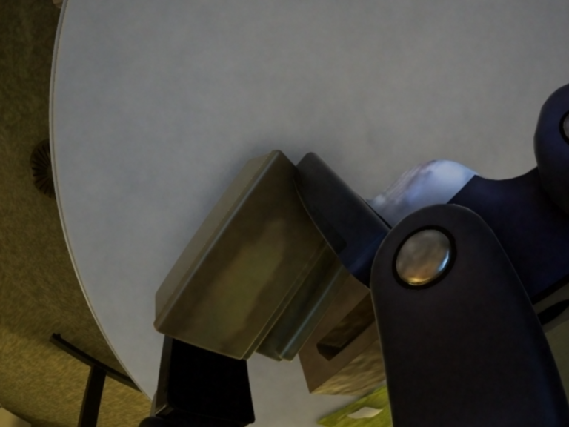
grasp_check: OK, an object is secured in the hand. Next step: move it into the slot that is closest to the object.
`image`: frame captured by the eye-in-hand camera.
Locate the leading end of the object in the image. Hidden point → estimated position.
(321, 306)
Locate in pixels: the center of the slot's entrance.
(360, 317)
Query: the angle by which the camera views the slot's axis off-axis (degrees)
42.7
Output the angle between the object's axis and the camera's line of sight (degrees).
50.2
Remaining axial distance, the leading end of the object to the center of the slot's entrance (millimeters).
17.7 mm
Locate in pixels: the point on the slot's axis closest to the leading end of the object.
(322, 304)
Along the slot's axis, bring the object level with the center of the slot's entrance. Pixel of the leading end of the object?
(359, 318)
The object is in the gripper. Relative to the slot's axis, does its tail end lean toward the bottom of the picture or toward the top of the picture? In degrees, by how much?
10.2° up
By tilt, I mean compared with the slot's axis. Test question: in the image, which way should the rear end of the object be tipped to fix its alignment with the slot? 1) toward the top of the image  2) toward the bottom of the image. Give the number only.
2
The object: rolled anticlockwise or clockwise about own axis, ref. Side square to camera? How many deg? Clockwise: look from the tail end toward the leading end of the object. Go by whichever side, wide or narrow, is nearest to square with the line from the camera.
1.8° clockwise
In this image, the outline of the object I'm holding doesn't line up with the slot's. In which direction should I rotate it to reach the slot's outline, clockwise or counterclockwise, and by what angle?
Clockwise, 26.0°.
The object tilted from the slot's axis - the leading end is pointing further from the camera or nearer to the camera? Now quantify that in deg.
1.5° further
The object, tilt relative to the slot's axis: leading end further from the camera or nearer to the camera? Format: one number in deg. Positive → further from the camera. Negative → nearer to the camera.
1.5
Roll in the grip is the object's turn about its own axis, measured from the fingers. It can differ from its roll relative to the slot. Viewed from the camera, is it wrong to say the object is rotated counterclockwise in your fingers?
No
